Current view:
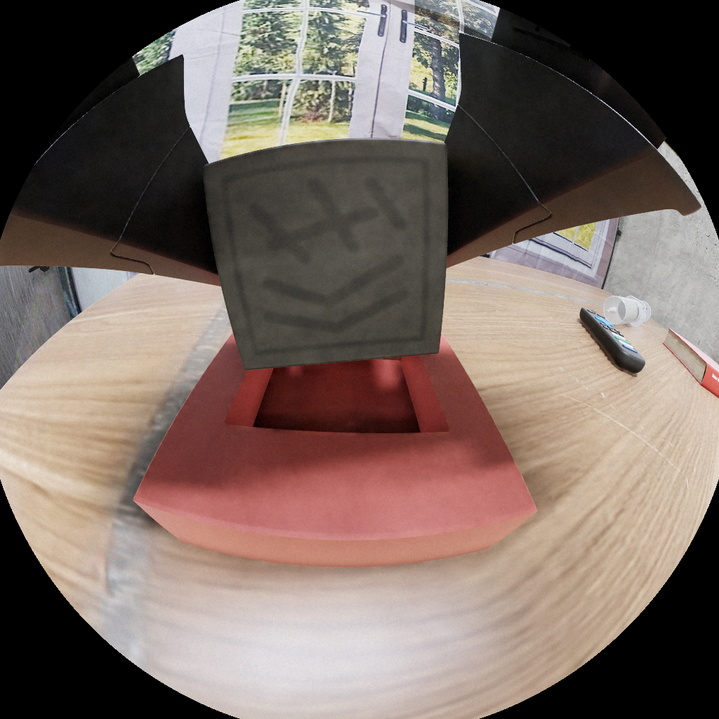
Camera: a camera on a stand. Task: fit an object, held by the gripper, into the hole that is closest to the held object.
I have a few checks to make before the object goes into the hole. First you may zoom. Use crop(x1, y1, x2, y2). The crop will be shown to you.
crop(80, 100, 520, 540)
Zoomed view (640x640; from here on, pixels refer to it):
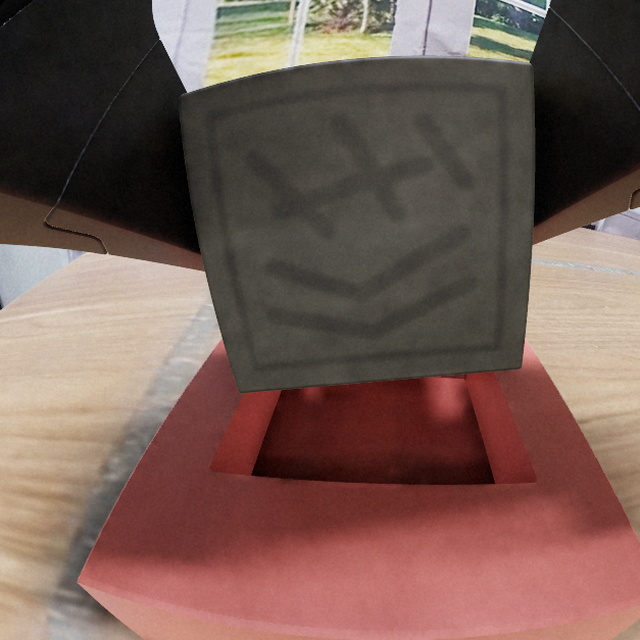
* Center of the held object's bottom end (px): (376, 320)
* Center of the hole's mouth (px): (376, 379)
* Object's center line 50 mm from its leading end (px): (359, 102)
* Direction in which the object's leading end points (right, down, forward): [0.05, 0.85, 0.53]
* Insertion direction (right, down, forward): [-0.08, 0.83, 0.55]
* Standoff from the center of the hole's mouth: 9.3 mm
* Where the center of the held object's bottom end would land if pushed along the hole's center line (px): (375, 354)

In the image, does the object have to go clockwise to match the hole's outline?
Yes.

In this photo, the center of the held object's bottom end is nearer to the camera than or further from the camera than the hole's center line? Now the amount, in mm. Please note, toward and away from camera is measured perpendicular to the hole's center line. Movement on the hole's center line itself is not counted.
Further, 11.3 mm

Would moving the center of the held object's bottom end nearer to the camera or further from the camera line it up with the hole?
Nearer

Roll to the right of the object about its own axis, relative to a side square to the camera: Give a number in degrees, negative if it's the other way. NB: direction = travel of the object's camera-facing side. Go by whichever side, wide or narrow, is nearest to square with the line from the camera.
-1.4

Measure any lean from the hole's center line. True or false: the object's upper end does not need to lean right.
false

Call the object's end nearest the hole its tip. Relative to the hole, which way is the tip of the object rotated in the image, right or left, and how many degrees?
Right, 7.3 degrees

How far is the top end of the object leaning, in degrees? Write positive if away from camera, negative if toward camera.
+1.5°

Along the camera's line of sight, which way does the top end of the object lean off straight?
Away from the camera
